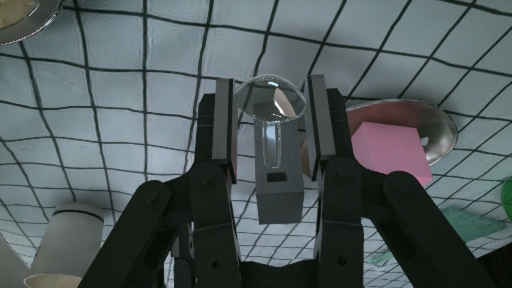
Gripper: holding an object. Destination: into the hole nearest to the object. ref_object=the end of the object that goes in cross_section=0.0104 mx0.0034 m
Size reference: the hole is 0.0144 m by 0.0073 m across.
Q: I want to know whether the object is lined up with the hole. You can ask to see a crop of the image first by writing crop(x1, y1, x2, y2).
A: crop(230, 120, 330, 220)
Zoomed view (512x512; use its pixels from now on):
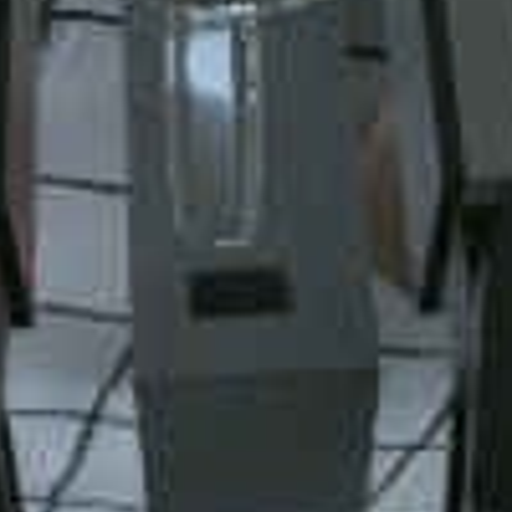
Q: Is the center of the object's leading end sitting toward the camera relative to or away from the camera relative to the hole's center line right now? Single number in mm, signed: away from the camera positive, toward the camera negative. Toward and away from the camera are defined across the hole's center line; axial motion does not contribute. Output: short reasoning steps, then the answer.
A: Leading end at (217, 233), hole at (238, 291)
Gap along the axis ≈ 5.5 mm
Pushed straight in, it lands at (217, 254)
Its miss has a component of 37.5 px away from the camera
Scale that way ≈ 6.5 px/mm
Offset = 37.5 / 6.5 = 5.8 mm
Answer: 5.8
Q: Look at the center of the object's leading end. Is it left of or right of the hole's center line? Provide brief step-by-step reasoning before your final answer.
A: Leading end at (217, 233), hole at (238, 291)
Gap along the axis ≈ 5.5 mm
Pushed straight in, it lands at (217, 254)
Its miss has a component of 20.0 px left
Scale that way ≈ 7.47 px/mm
Offset = 20.0 / 7.47 = 2.7 mm
Answer: left
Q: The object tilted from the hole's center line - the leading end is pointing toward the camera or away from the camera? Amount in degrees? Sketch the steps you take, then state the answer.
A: If it were straight, the object would be seen about 31° from end-on
It's seen about 16° from end-on
Its rear end leans 31 - 16 = 15° toward the camera, so its leading end points away from the camera
Answer: away, 15 degrees
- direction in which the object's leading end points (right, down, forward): [0.04, 0.32, 0.95]
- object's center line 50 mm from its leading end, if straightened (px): (210, 4)
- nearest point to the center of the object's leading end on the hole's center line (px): (238, 271)
